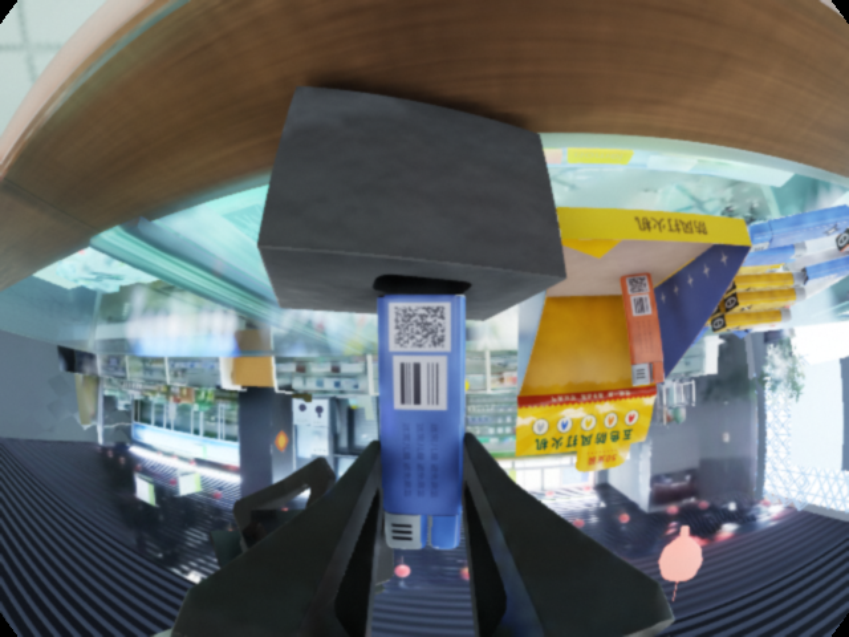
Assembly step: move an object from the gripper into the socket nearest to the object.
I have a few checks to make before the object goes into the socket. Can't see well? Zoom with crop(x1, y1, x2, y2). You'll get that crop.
crop(220, 137, 720, 637)
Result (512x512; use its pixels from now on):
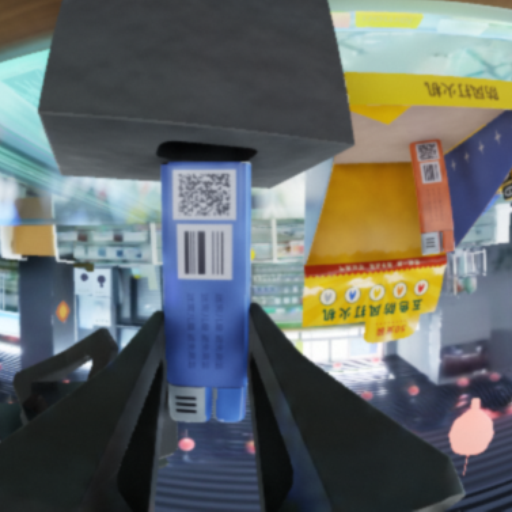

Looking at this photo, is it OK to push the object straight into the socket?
Not yet. Tilt the object's back end 15° closer to the camera, pivoting on its leading end. Twist it 22° clockwise, as seen from its back end. Then guide it straight in.

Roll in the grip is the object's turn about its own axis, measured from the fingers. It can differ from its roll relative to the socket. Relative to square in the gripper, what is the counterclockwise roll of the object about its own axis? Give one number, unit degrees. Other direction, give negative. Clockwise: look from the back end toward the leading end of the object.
5

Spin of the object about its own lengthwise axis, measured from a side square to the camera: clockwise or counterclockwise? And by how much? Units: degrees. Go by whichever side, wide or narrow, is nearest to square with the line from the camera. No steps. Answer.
counterclockwise, 6°

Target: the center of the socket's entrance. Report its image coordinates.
(206, 153)

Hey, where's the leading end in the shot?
(206, 162)

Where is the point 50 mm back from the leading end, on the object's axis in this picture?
(207, 330)

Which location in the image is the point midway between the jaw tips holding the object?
(206, 321)

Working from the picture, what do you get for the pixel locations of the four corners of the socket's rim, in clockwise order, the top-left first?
(161, 139), (262, 149), (242, 164), (153, 157)

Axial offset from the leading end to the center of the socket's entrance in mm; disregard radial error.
2.8 mm

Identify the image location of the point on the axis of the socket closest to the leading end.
(206, 162)

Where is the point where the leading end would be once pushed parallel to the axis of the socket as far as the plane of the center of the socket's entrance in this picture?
(206, 153)

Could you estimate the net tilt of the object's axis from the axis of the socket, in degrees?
15°
